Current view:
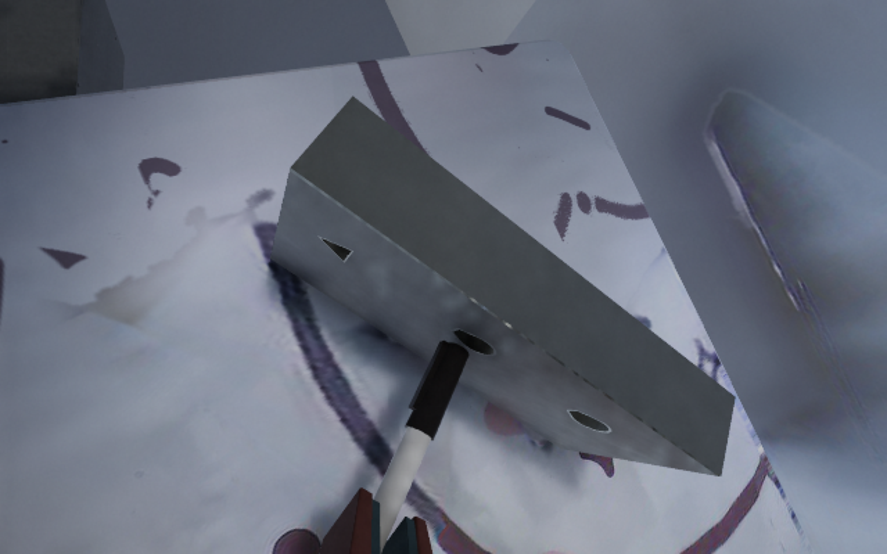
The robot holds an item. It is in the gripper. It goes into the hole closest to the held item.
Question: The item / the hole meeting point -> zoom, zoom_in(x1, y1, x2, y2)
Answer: zoom_in(360, 280, 560, 480)
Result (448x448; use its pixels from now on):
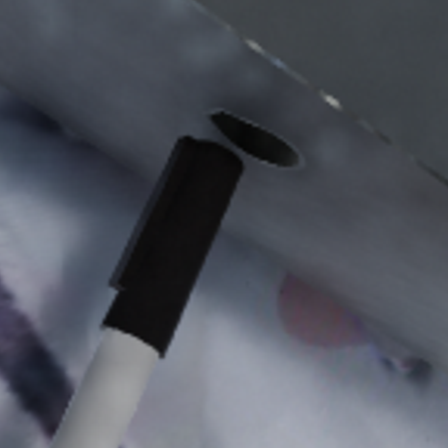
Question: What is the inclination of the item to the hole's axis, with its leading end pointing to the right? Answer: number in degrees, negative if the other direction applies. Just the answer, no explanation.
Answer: -2
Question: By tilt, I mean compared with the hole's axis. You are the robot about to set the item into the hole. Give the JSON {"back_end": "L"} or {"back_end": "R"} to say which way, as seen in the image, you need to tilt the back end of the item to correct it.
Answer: {"back_end": "L"}
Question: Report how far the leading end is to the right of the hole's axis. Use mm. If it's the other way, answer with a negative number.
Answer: -5.3
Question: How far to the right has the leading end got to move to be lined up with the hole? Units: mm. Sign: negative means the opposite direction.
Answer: 5.3
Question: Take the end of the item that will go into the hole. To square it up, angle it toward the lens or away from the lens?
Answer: Toward the lens
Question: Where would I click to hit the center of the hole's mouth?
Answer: (254, 140)
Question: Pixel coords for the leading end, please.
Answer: (214, 150)
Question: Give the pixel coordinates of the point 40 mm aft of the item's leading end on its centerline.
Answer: (109, 377)
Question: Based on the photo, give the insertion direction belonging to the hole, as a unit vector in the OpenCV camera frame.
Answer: [0.45, -0.79, 0.42]
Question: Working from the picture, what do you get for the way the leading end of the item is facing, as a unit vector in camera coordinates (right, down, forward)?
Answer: [0.41, -0.77, 0.49]
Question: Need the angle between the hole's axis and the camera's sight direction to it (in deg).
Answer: 71°
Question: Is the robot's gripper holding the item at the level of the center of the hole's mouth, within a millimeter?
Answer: No
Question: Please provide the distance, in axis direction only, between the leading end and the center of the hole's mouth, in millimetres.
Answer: 4.0 mm
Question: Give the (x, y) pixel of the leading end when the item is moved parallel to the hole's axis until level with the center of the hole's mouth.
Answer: (224, 129)
